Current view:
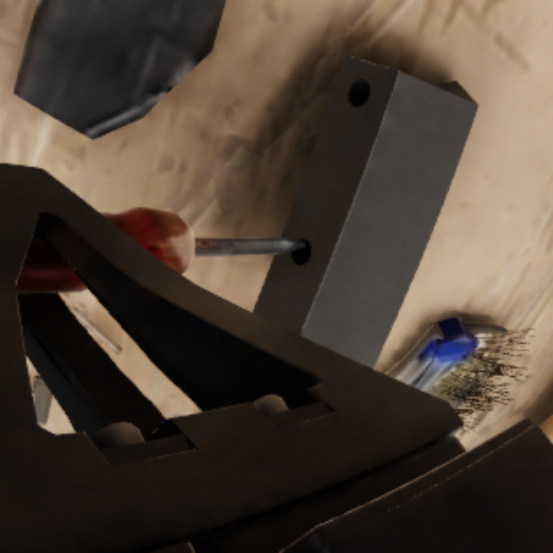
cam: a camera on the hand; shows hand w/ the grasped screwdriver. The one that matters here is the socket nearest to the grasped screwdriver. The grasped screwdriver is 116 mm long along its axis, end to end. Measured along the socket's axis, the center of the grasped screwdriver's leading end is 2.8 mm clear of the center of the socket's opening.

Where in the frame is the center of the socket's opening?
(301, 252)
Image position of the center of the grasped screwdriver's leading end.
(303, 244)
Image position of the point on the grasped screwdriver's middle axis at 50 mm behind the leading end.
(140, 247)
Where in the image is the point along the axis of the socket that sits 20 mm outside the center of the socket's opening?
(244, 247)
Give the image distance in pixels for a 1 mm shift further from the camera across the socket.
2.7
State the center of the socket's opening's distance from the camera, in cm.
17.3 cm
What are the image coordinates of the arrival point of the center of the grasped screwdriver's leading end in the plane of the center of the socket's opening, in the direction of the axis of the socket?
(311, 245)
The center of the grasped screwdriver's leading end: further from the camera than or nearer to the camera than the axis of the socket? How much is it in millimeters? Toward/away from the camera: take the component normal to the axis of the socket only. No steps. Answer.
Nearer, 3.4 mm
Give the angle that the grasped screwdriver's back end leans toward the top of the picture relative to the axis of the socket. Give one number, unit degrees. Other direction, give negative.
-5
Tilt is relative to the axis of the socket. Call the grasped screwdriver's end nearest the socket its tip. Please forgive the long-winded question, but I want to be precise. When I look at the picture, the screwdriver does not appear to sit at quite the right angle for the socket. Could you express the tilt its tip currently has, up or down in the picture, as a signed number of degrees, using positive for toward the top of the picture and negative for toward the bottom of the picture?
+5°
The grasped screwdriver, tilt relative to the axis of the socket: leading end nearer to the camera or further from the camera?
Further
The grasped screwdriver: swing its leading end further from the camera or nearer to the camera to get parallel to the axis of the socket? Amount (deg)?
Nearer, 2 degrees
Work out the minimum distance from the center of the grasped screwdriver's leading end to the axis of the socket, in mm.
3.9 mm
